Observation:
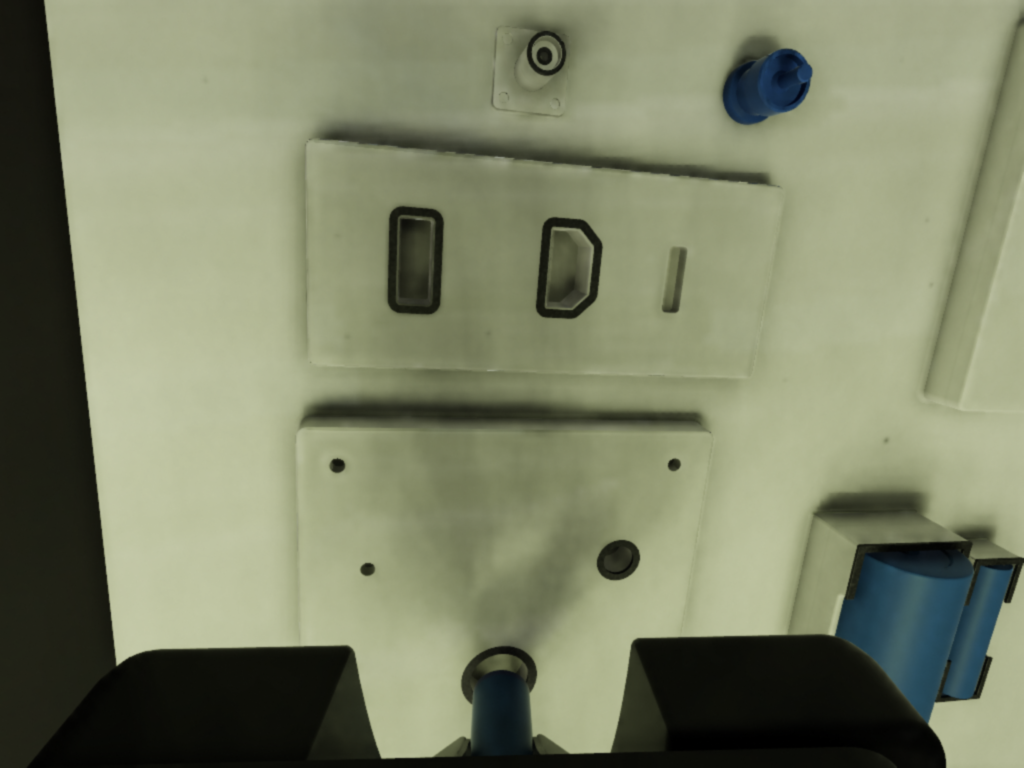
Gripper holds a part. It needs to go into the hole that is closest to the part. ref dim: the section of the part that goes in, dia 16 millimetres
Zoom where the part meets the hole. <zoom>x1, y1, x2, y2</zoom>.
<zoom>430, 598, 600, 768</zoom>
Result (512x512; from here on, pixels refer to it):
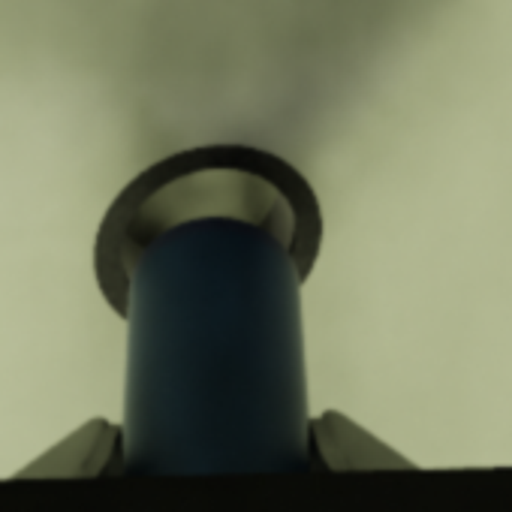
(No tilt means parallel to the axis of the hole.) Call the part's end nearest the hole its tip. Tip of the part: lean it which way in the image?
Left
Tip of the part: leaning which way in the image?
Right
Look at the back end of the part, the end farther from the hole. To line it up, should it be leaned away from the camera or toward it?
Away
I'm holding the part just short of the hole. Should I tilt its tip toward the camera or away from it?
Toward the camera.
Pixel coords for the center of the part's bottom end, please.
(214, 287)
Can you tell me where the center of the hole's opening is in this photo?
(209, 244)
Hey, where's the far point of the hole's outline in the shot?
(224, 315)
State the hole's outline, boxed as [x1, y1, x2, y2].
[120, 168, 294, 318]
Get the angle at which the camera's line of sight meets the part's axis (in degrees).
40
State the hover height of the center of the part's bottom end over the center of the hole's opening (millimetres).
5.0
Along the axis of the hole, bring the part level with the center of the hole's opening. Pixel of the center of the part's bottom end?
(206, 248)
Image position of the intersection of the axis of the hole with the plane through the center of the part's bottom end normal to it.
(217, 283)
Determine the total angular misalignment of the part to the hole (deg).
10
